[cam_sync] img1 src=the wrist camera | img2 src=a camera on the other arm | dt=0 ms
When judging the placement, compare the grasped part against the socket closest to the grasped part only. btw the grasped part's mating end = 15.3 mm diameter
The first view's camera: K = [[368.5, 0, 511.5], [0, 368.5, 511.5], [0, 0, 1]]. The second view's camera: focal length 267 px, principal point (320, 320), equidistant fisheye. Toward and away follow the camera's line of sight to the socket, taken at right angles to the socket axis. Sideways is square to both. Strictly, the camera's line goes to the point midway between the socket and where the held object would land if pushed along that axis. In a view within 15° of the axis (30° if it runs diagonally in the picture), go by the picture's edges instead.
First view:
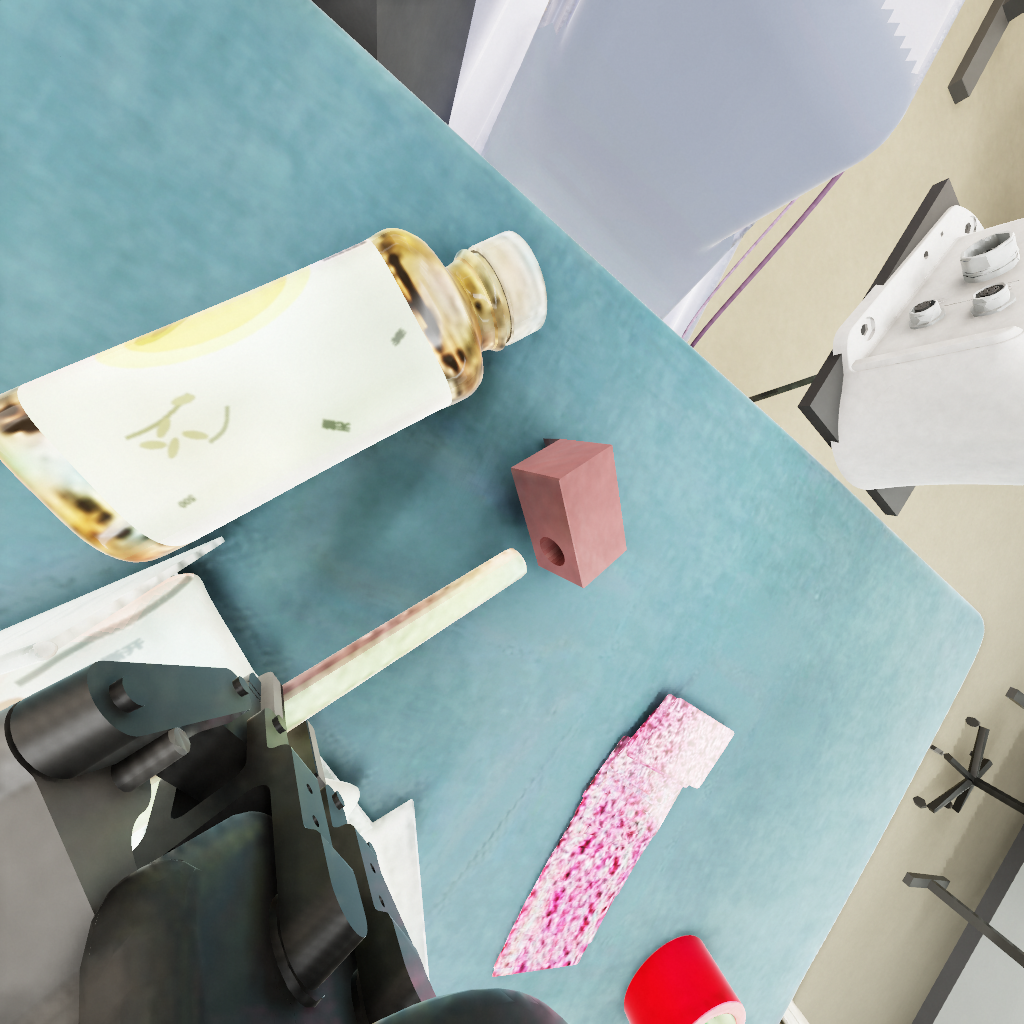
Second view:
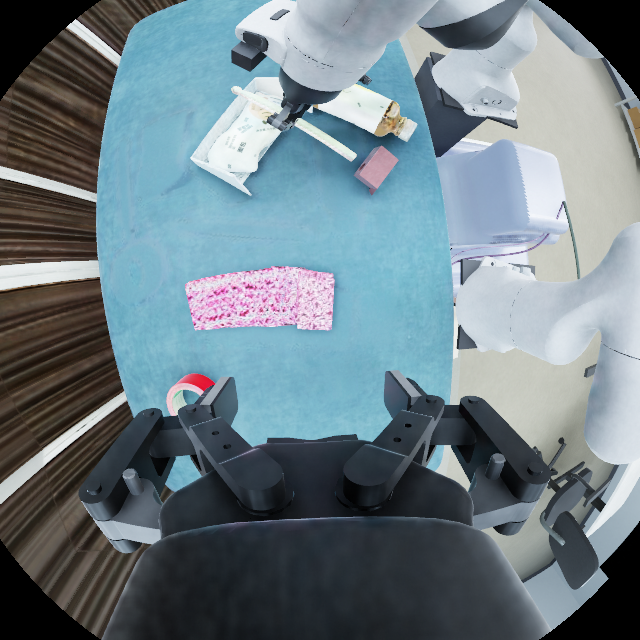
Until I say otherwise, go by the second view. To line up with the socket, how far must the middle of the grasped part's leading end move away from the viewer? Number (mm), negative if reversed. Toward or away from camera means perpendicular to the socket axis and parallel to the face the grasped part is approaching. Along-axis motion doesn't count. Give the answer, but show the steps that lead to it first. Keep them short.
The second view: leading end at (354, 158), socket at (361, 167)
The first view: leading end at (519, 559), socket at (551, 551)
Let g be the gap along the axis, d the offset away from the second view's camera, and s the offset downward in the second view
s ≈ -3.9 mm
In the second view it looks 18.1 mm out along the axis: 0.98 g + 0.2 d = 18.1
In the first view it looks -6.5 mm across the axis (down is positive): -0.83 d + 0.56 s = -6.5
Solving: g = 17.4 mm, d = 5.2 mm
Answer: -5.2
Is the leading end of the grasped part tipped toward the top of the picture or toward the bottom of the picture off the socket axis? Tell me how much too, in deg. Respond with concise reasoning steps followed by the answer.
Leading end at (354, 158)
50 mm back along its center line: (328, 140)
If it were straight, that would be at (328, 140)
The difference has a component of 0.8 px toward the bottom of the picture
At about 0.62 px/mm, that's 0.8 / 0.62 = 1.3 mm
Its rear end leans asin(1.3 / 50) = 1° that way, so its leading end points toward the top of the picture
Answer: up, 1°
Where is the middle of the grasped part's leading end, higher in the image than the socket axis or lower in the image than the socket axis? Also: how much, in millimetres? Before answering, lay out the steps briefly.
Leading end at (354, 158), socket at (361, 167)
Gap along the axis ≈ 17.4 mm
Pushed straight in, it lands at (362, 164)
Its miss has a component of 2.4 px toward the top of the picture
Scale that way ≈ 0.6 px/mm
Offset = 2.4 / 0.6 = 4.0 mm
Answer: higher, 4.0 mm
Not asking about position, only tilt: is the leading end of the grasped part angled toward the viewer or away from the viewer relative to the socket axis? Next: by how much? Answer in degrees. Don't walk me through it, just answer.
toward, 6°
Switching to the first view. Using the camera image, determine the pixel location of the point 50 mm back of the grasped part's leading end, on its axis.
(429, 617)
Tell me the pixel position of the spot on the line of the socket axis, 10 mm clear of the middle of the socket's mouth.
(538, 562)
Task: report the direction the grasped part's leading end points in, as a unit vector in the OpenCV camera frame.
[0.80, -0.46, 0.38]
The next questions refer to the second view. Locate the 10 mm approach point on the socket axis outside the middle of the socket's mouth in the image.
(357, 163)
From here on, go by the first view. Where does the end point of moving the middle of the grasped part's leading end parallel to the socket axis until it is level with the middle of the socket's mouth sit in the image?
(544, 541)
